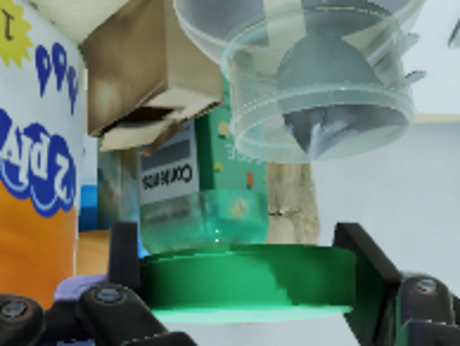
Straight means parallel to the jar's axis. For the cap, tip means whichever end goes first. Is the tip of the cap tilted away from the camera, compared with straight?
Yes
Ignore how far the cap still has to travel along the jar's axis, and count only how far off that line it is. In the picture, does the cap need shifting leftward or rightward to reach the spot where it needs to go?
It needs shifting rightward.
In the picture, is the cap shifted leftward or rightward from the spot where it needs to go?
It's shifted leftward.
